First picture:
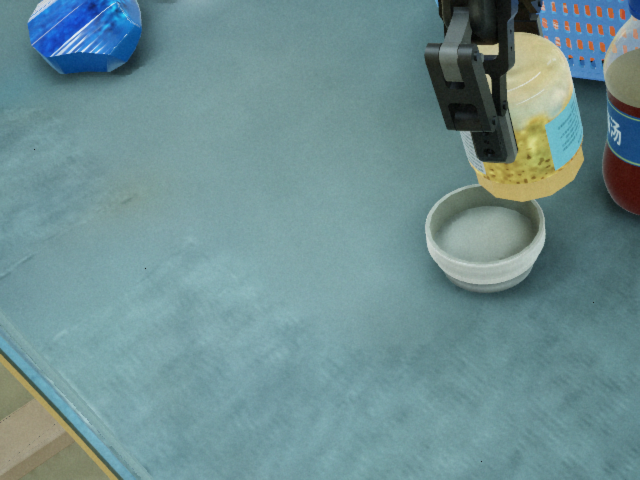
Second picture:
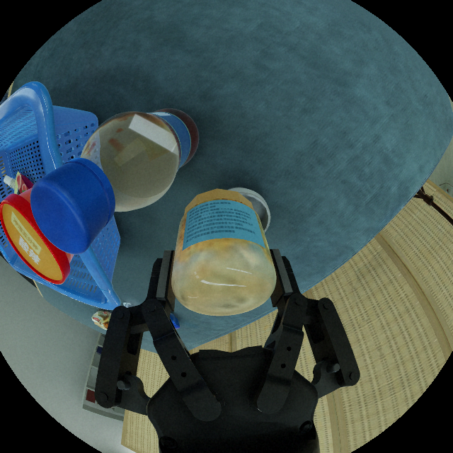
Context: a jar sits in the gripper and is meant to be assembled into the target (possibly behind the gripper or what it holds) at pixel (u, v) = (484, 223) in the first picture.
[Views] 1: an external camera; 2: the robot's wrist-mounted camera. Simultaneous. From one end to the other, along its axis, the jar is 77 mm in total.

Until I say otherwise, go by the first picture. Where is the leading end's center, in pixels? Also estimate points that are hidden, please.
(529, 161)
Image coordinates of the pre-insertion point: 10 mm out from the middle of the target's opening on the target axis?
(483, 210)
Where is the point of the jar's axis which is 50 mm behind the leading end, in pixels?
(513, 98)
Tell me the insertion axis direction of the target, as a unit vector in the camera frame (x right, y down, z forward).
[0.13, 0.71, 0.69]
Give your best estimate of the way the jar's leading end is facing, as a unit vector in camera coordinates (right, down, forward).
[0.26, 0.67, 0.69]
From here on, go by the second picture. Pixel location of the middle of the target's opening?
(239, 221)
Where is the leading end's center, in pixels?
(219, 219)
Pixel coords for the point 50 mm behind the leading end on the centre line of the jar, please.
(223, 268)
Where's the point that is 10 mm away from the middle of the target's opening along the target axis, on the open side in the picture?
(240, 226)
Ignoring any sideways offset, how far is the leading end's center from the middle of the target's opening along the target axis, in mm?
32 mm
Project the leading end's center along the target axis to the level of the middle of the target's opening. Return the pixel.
(220, 202)
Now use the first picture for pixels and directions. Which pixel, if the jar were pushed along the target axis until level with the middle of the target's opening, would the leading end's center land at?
(531, 202)
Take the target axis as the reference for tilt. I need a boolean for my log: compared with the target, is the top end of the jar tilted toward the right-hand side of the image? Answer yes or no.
no
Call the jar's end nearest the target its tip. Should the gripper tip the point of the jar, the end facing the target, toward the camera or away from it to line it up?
Toward the camera
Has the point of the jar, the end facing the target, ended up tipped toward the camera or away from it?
Away from it
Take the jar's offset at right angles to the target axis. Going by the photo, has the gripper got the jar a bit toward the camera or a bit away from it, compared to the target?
A bit away from the camera, 15 mm.
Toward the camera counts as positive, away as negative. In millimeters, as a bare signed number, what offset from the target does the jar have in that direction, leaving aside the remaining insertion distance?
-15
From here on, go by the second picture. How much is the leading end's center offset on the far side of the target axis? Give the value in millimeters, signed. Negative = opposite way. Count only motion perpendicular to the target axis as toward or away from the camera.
-25
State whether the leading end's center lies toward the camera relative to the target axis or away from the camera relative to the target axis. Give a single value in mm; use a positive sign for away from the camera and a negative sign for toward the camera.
-25
